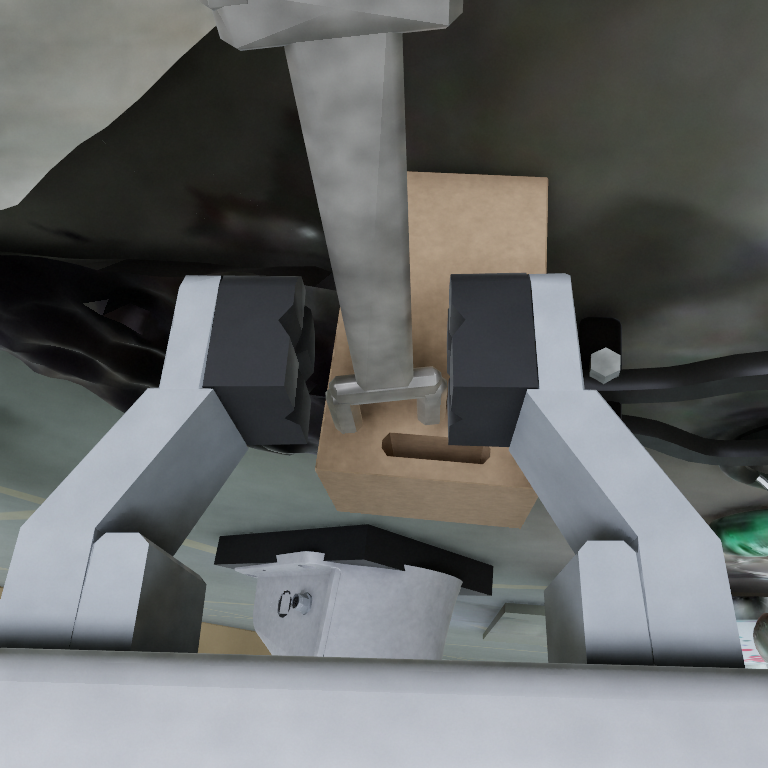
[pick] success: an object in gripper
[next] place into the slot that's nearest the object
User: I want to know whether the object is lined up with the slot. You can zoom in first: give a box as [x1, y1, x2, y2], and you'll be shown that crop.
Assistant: [160, 180, 590, 610]
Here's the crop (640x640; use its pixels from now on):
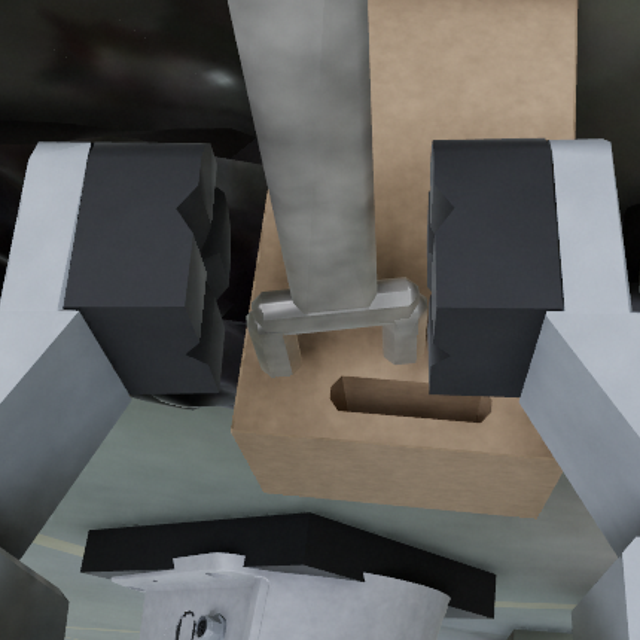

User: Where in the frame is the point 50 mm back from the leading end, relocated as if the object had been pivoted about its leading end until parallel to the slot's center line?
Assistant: (306, 137)

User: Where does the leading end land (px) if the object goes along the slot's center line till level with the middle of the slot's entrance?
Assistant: (347, 389)

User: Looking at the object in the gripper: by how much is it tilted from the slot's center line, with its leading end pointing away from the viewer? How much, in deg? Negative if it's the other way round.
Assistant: -1

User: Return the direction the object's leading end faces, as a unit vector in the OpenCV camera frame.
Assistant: [0.05, 0.41, 0.91]

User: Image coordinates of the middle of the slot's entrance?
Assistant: (410, 399)

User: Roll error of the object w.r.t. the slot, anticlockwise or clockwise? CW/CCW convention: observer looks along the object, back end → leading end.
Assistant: anticlockwise

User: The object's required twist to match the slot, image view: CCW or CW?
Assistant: CW

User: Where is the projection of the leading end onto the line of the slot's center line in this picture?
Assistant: (410, 369)

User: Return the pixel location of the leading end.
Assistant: (342, 360)

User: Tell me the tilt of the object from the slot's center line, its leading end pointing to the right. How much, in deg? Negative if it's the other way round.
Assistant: -1

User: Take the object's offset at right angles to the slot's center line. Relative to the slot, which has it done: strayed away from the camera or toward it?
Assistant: away

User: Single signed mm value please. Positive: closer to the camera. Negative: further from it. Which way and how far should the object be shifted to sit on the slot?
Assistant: 2

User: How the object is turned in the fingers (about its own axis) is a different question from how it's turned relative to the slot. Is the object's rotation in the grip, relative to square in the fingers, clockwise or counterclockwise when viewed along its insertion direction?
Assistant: Counterclockwise

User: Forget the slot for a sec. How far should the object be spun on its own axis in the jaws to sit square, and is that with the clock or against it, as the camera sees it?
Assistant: 7 degrees with the clock

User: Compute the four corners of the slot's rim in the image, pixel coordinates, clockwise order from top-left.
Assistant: (332, 374), (492, 388), (490, 424), (328, 410)

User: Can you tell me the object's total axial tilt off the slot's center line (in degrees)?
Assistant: 1°
